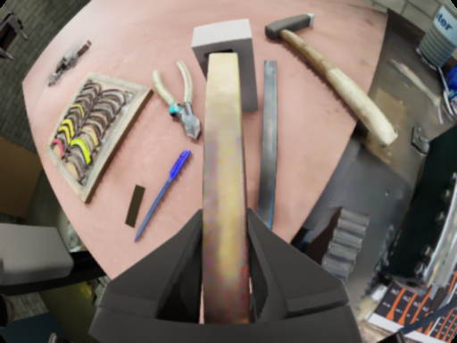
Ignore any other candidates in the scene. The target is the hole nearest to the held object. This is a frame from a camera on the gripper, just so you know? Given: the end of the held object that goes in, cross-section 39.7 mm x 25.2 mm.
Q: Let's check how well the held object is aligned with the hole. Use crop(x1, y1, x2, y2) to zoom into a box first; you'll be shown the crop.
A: crop(120, 0, 330, 210)
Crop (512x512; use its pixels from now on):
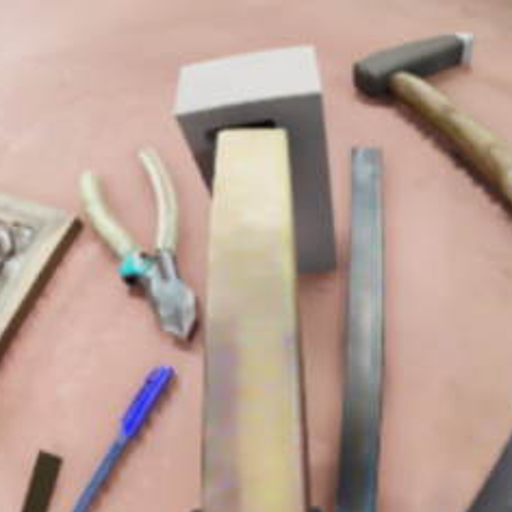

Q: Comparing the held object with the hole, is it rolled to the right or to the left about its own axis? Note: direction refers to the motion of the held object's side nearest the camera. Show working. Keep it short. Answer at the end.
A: Across its leading end, its midline runs from (221, 168) to (285, 166)
Matched to the hole, that would run from (222, 172) to (285, 162)
So it's rolled about 10° to the right
Answer: right

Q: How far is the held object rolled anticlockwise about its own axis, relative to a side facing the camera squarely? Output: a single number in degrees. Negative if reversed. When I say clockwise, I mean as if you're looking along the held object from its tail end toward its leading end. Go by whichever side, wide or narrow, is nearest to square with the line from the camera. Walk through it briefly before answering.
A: Across its leading end, its midline runs from (221, 168) to (285, 166)
Square to the camera, that would run from (221, 167) to (285, 167)
So it's rolled about 1° anticlockwise
Answer: +1

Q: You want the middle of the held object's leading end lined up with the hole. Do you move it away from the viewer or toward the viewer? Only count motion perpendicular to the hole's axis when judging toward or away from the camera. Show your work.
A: Leading end at (253, 167), hole at (249, 160)
Gap along the axis ≈ 7.7 mm
Pushed straight in, it lands at (253, 154)
Its miss has a component of 6.8 px toward the viewer
Scale that way ≈ 1.68 px/mm
Offset = 6.8 / 1.68 = 4.0 mm
Answer: away

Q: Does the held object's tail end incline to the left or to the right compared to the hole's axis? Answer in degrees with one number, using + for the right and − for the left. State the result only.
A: -1

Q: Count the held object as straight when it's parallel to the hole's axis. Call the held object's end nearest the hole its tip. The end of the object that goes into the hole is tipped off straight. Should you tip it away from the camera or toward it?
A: toward

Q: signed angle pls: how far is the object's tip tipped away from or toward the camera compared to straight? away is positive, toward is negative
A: +6°

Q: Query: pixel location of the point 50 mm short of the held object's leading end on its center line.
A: (254, 263)

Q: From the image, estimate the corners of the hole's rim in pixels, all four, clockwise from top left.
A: (202, 130), (274, 119), (288, 188), (228, 196)

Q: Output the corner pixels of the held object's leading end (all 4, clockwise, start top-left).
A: (218, 128), (286, 127), (283, 201), (225, 203)

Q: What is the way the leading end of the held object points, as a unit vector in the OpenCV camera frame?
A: [-0.02, -0.94, 0.34]

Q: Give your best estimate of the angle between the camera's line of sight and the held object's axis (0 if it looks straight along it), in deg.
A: 40°

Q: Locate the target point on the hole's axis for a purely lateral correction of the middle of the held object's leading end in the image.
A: (249, 174)

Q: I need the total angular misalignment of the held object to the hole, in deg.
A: 7°
